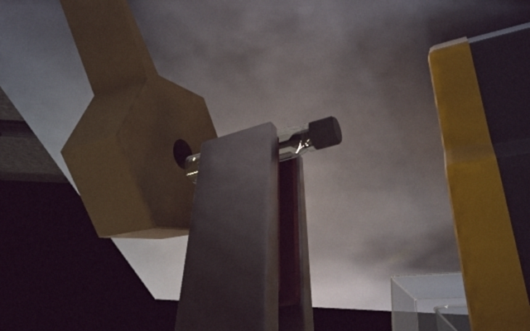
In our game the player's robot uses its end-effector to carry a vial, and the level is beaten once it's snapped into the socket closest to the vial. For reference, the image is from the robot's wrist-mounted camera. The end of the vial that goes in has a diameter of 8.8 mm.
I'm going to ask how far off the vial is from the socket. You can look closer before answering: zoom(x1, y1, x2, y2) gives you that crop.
zoom(120, 110, 230, 220)
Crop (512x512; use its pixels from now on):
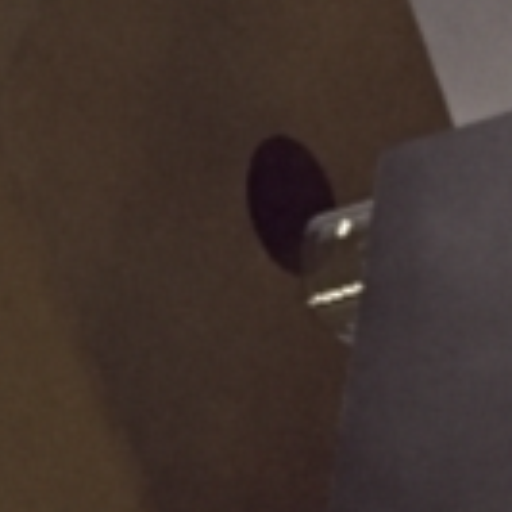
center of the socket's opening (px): [293, 205]
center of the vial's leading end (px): [333, 280]
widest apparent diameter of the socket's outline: 145 px
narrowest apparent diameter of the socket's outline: 86 px
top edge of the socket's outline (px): [275, 134]
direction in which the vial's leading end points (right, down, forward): [-0.88, 0.23, 0.41]
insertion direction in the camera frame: [-0.88, 0.19, 0.44]
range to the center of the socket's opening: 14.1 cm
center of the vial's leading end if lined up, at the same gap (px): [318, 199]
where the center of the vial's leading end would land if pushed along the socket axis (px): [307, 286]
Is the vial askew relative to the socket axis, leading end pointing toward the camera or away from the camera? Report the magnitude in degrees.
toward, 2 deg
